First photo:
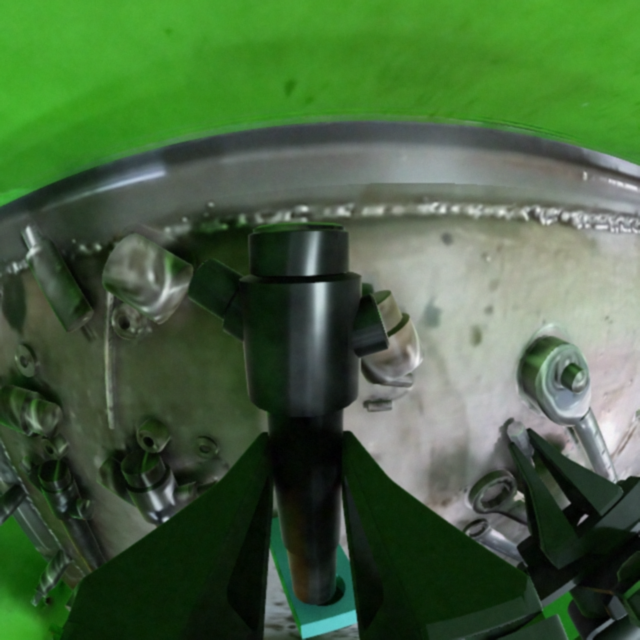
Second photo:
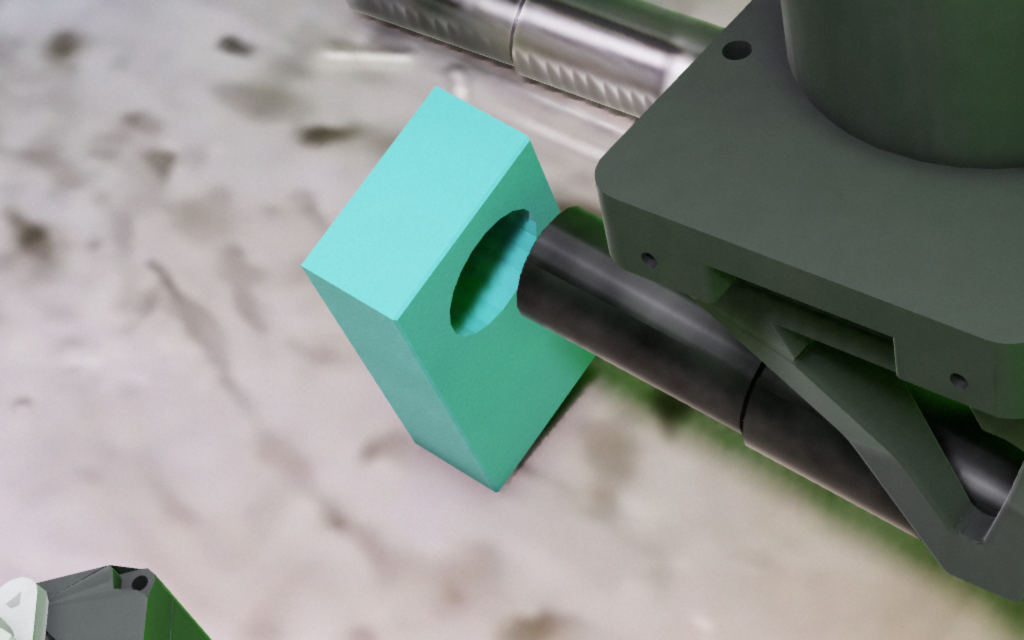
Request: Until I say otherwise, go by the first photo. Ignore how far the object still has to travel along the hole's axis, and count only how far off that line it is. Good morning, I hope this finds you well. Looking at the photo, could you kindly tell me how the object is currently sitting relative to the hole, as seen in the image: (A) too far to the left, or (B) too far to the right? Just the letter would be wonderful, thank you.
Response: A

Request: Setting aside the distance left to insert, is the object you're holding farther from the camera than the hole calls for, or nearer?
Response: Nearer
